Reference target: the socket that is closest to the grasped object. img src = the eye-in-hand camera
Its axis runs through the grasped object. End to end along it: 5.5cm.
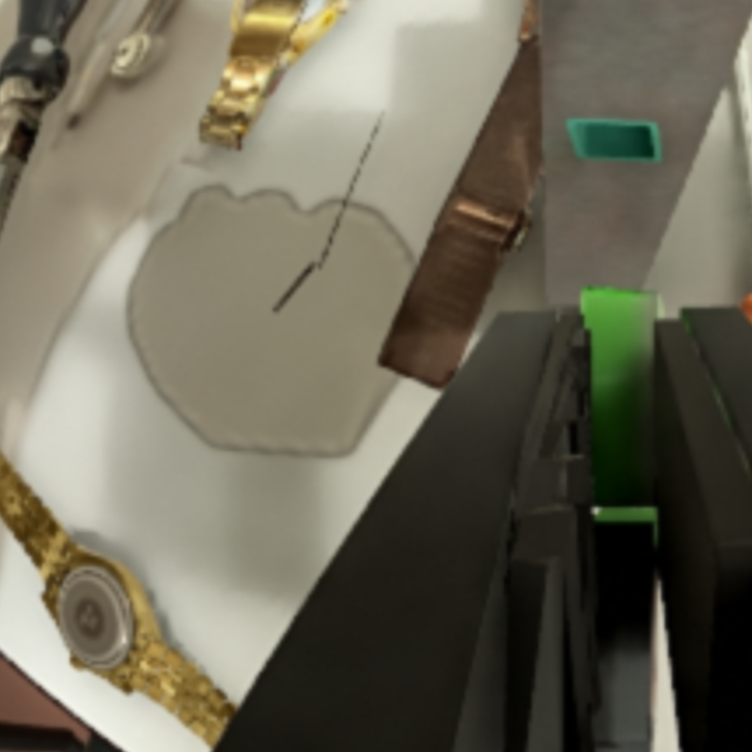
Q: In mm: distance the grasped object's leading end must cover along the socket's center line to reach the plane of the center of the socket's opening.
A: 24.2 mm
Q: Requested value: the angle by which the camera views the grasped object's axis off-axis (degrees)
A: 73
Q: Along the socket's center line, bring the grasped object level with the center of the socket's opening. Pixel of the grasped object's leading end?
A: (622, 116)
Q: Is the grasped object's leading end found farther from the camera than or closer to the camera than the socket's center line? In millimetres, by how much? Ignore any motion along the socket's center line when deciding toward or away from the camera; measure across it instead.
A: 6.9 mm closer
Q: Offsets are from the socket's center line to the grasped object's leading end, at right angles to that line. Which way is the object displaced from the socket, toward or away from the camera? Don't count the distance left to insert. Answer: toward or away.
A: toward
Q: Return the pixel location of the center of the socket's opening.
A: (616, 141)
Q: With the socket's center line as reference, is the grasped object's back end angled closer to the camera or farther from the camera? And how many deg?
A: 0°
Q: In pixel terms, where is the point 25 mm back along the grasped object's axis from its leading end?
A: (623, 504)
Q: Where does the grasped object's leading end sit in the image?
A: (624, 292)
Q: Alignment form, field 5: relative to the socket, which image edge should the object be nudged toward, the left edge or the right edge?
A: Left edge
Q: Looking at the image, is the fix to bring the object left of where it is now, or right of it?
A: The fix is to bring it left.
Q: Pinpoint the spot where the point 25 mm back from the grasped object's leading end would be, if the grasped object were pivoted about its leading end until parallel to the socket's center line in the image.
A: (624, 504)
